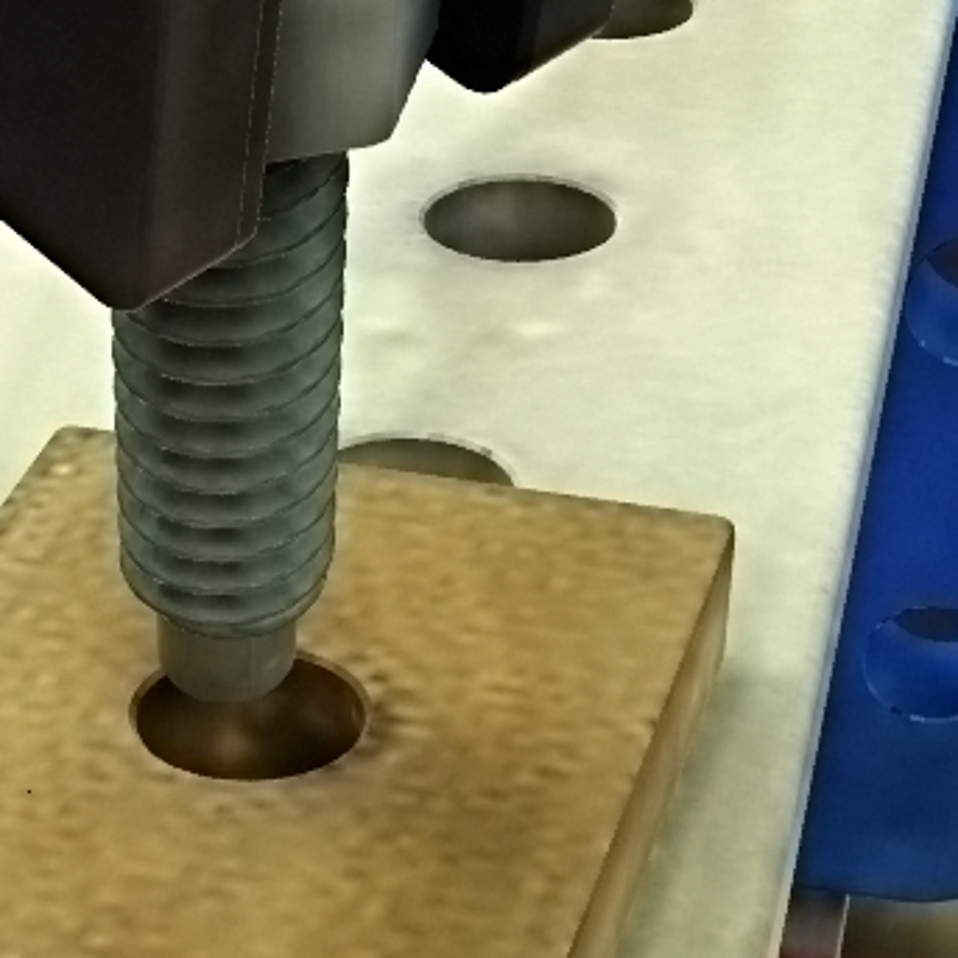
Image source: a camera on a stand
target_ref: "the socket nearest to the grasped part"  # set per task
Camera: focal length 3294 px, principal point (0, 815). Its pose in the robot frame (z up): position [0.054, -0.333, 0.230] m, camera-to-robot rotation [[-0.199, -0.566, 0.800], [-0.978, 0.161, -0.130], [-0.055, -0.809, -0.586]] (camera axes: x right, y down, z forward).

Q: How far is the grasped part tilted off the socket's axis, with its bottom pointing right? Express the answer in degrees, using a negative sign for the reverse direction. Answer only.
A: -0.8
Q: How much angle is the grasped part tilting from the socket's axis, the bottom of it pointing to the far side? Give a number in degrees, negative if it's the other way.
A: 16.1
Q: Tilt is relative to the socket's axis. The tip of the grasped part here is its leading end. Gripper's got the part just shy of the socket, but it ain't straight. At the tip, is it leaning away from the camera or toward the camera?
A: Away
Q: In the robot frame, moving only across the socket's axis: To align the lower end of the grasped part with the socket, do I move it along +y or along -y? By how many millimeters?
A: -y, 0.7 mm
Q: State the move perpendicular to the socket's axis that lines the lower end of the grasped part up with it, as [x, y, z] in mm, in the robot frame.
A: [-1.9, -0.7, 0.0]
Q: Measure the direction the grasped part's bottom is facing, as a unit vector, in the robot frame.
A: [0.27, -0.06, -0.96]
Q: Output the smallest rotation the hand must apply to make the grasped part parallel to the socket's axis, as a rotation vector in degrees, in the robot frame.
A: [3, 16, 0]
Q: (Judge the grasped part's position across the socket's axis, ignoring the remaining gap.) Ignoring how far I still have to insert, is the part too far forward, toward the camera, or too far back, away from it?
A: It's too far back.
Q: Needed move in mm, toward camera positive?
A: 1.7 mm
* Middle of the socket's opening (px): (249, 711)
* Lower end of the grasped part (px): (226, 655)
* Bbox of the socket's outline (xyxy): [134, 648, 365, 777]
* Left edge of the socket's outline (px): (134, 713)
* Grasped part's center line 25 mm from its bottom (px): (226, 310)
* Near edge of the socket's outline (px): (251, 777)
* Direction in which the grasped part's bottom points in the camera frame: [0.05, 0.61, 0.79]
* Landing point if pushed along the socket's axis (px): (227, 693)
